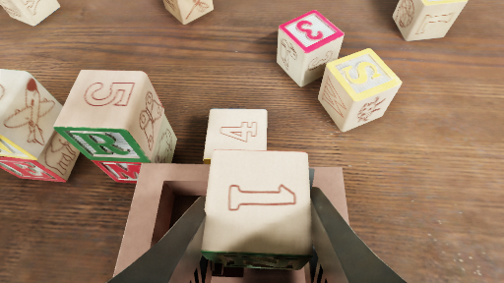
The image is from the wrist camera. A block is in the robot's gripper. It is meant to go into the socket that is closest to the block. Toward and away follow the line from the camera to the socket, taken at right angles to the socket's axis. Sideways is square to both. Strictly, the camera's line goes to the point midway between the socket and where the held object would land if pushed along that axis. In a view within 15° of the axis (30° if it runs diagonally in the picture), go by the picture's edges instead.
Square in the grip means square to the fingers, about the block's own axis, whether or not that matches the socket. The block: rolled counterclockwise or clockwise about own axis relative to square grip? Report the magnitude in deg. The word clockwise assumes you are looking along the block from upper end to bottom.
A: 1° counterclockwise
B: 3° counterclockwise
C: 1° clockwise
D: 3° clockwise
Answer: D
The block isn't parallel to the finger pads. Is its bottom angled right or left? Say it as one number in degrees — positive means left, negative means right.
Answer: 0
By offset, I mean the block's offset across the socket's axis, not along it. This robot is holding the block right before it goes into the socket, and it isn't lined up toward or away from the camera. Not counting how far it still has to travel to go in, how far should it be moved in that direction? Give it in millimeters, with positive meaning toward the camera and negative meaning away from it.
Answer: -10 mm
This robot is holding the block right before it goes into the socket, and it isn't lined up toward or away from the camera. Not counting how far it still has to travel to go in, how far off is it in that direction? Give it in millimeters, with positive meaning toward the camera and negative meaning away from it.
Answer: +10 mm
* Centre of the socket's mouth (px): (200, 224)
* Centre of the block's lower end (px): (258, 224)
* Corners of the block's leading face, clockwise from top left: (222, 184), (297, 186), (300, 270), (214, 266)
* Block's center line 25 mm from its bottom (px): (257, 202)
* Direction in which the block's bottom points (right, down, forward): [0.03, 0.50, 0.87]
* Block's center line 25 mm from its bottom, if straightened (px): (257, 202)
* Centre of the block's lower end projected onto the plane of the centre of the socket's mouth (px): (258, 226)
